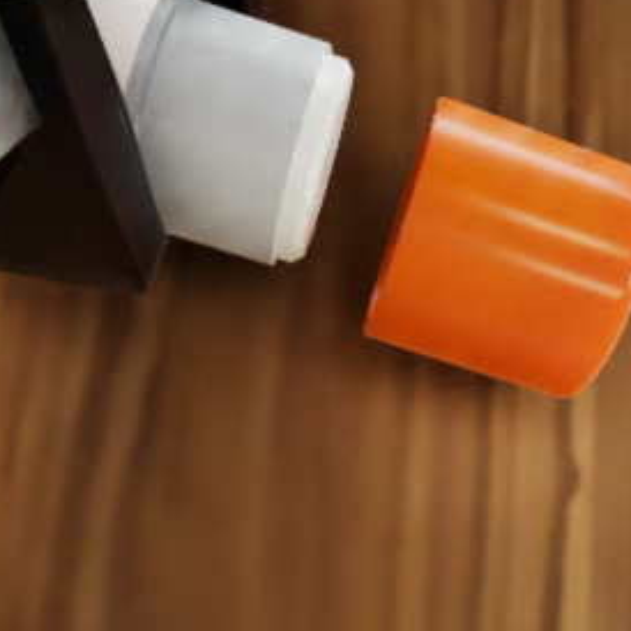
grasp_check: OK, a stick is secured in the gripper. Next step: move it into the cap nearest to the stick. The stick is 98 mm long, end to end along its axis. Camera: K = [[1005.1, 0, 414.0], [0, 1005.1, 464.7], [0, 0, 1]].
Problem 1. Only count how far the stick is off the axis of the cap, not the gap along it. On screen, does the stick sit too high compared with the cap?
Yes

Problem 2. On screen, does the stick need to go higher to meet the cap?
No
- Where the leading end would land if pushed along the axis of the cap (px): (407, 194)
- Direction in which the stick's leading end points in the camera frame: [0.96, 0.27, 0.11]
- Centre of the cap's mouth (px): (400, 218)
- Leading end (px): (329, 167)
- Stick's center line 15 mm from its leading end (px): (197, 125)
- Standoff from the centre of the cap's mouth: 9 mm
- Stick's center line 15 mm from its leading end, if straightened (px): (198, 121)

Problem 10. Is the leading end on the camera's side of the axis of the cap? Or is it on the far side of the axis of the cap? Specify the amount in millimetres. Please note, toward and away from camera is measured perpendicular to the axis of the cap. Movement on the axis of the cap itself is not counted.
Can't tell exactly from this view: somewhere between 7 mm to the camera's side and 21 mm to the far side. I'd look again from closer, or from another side.
